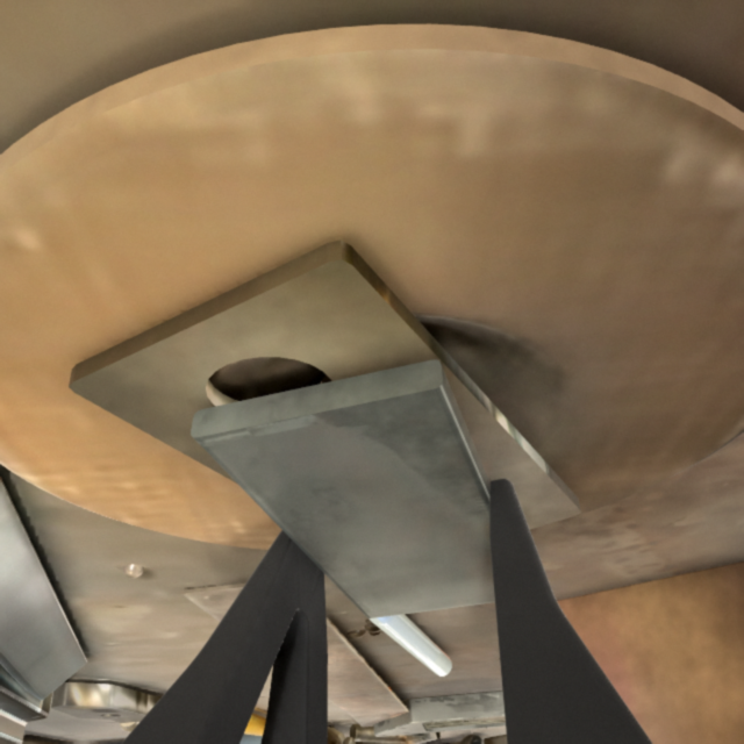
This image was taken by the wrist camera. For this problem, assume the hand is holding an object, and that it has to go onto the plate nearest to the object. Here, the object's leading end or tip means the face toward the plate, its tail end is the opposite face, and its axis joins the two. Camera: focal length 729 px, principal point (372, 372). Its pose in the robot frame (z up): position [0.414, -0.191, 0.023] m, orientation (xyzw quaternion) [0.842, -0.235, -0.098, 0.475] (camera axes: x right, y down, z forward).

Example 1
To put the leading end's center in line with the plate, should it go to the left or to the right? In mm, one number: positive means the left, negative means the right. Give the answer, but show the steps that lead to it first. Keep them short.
Leading end at (393, 508), plate at (378, 472)
Gap along the axis ≈ 5.9 mm
Pushed straight on, it lands at (391, 479)
Its miss has a component of 11.8 px to the right
Scale that way ≈ 5.34 px/mm
Offset = 11.8 / 5.34 = 2.2 mm
So: 2.2
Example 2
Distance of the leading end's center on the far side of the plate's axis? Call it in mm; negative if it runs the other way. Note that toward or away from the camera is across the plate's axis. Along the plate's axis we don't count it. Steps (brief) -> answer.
Leading end at (393, 508), plate at (378, 472)
Gap along the axis ≈ 5.9 mm
Pushed straight on, it lands at (391, 479)
Its miss has a component of 7.4 px further from the camera
Scale that way ≈ 2.18 px/mm
Offset = 7.4 / 2.18 = 3.4 mm
So: 3.4
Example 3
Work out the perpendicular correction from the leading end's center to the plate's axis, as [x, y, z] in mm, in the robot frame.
[-0.4, 4.0, 0.0]
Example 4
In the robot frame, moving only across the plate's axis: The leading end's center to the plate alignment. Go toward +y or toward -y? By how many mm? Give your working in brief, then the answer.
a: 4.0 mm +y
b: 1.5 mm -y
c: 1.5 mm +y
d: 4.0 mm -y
Move to the right ≈ -2.2 mm, along [0.89, -0.45, 0.00]
Move further from the camera ≈ -3.4 mm, along [-0.45, -0.89, 0.00]
y: -2.2 × -0.45 + -3.4 × -0.89 = 4.0 mm
So: a
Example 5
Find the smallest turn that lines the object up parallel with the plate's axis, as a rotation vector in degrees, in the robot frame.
[6, -1, 0]
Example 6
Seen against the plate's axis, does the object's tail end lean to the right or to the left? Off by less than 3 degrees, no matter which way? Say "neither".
neither
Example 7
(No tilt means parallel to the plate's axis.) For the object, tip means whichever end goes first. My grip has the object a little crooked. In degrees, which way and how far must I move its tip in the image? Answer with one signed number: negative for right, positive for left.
2°
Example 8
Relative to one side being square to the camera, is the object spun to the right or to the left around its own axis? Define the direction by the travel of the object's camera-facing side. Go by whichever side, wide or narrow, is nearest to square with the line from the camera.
Left
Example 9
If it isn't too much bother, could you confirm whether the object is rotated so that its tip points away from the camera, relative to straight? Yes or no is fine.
Yes
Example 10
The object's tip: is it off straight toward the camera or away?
Away, by 6°.
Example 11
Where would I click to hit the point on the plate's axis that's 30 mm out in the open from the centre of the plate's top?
(390, 641)
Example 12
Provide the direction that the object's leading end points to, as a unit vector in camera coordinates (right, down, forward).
[-0.01, -0.79, 0.62]
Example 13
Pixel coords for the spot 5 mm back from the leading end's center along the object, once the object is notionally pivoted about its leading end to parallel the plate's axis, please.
(395, 534)
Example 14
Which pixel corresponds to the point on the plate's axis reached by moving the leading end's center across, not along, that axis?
(380, 502)
